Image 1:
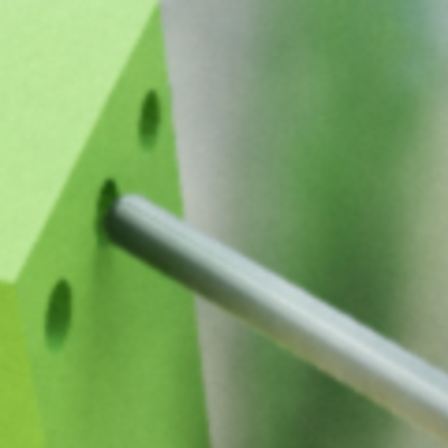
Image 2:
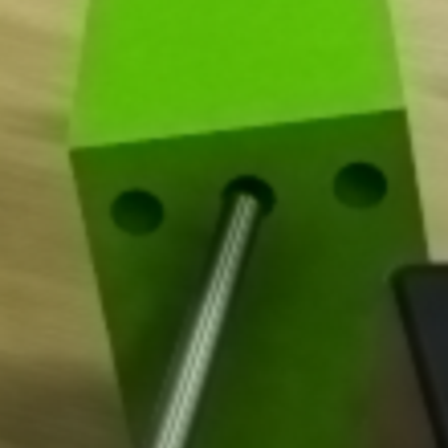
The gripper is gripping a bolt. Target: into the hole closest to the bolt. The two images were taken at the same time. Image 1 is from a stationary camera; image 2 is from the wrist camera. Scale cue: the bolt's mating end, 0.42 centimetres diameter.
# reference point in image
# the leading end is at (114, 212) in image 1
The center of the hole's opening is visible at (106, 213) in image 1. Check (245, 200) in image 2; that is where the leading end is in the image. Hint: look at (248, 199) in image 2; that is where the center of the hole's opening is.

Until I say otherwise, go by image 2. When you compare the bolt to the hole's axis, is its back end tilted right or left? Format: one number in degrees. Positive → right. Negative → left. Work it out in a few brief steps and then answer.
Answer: Leading end at (245, 200)
20 mm back along its center line: (188, 379)
If it were straight, that would be at (247, 342)
The difference has a component of 59.9 px left
At about 10.91 px/mm, that's 59.9 / 10.91 = 5.5 mm
Its back end leans asin(5.5 / 20) = 16° that way, so its leading end points right
Answer: -16
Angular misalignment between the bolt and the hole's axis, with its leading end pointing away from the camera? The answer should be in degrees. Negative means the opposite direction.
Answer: -17
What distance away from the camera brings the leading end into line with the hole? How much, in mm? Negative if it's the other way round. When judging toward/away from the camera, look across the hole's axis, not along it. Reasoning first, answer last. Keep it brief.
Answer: Image 2: leading end at (245, 200), hole at (248, 199)
Image 1: leading end at (114, 212), hole at (106, 213)
Let g be the gap along the axis, d the offset away from image 2's camera, and s the offset to the right in image 2
s ≈ -0.3 mm
In image 2 it looks 0.1 mm out along the axis: 0.6 g + 0.8 d = 0.1
In image 1 it looks 0.5 mm out along the axis: 0.95 g + 0.16 d + 0.25 s = 0.5
Solving: g = 0.7 mm, d = -0.4 mm
Answer: +0.4
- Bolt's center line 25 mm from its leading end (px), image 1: (401, 382)
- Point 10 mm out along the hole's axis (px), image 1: (234, 227)
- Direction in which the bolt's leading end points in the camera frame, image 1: [-0.82, -0.45, 0.37]
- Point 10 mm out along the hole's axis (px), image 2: (249, 265)
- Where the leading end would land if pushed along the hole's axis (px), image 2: (245, 196)
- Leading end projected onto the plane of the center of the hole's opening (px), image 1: (105, 211)
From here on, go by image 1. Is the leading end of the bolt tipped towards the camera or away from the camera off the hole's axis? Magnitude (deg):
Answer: Away, 5 deg
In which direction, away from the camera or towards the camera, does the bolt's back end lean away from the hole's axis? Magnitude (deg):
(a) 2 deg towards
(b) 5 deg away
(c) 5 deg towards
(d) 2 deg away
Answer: c
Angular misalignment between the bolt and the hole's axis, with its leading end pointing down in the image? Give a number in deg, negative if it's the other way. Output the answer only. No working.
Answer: -23
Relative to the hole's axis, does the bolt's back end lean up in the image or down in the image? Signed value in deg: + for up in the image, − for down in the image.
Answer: -23
